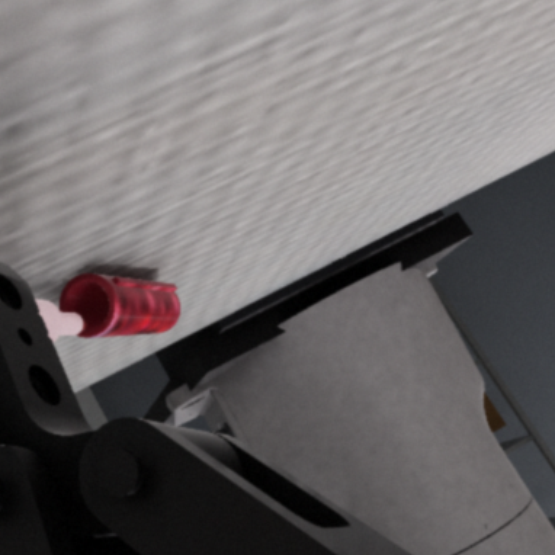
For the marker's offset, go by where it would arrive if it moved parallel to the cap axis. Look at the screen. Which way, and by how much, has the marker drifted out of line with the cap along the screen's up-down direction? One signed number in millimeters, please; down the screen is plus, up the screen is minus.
+4 mm
